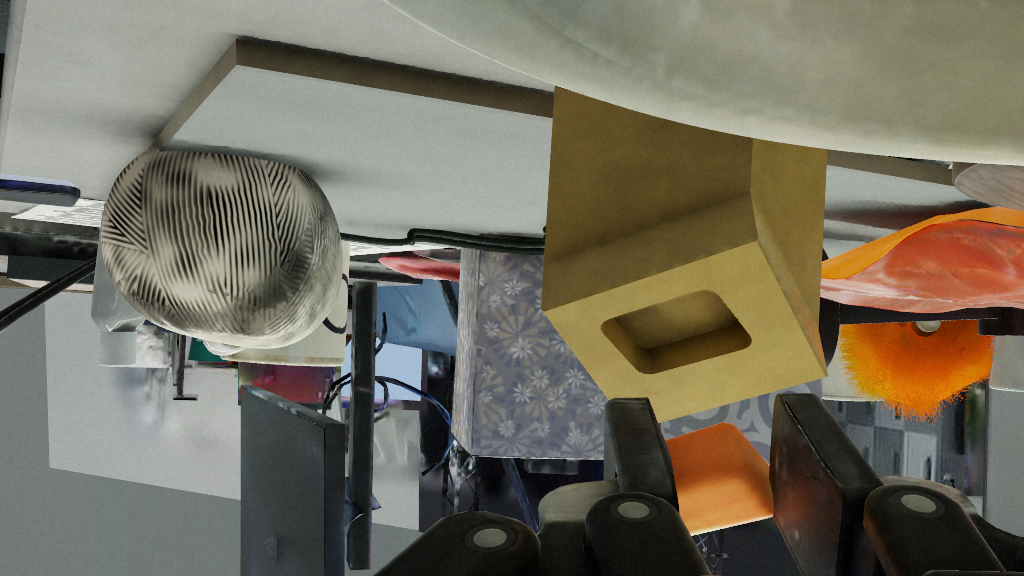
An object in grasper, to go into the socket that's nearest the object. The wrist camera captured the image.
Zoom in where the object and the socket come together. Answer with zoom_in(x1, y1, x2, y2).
zoom_in(490, 150, 900, 560)
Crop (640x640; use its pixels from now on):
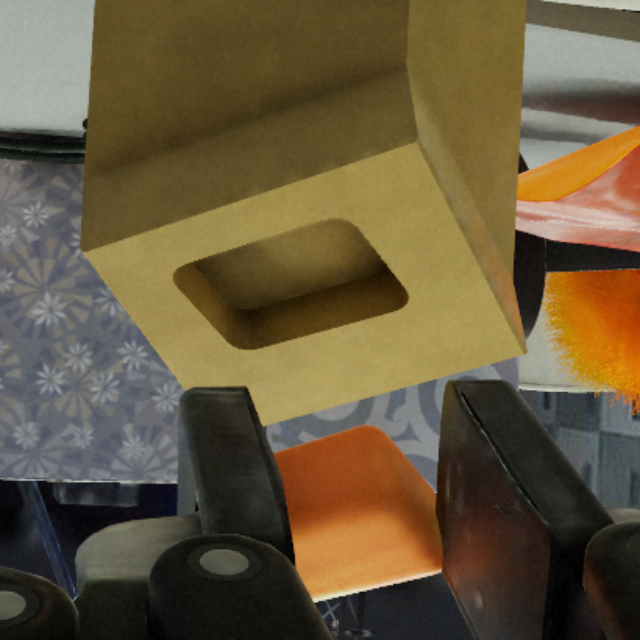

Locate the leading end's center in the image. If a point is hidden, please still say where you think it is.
[324, 477]

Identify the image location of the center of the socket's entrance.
[290, 288]

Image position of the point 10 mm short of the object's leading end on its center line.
[331, 548]

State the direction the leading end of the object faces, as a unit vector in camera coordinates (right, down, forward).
[0.06, -0.67, 0.74]

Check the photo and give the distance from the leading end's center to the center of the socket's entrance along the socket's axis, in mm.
30 mm

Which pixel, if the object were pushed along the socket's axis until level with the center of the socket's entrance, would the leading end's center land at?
[308, 286]

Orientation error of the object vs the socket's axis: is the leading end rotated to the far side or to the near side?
Far side

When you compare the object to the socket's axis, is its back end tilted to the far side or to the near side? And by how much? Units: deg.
Near side, 3.2°

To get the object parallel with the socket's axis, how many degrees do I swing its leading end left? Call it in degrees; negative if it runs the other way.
-0.5

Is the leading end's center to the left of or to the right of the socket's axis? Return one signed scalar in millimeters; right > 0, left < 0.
2
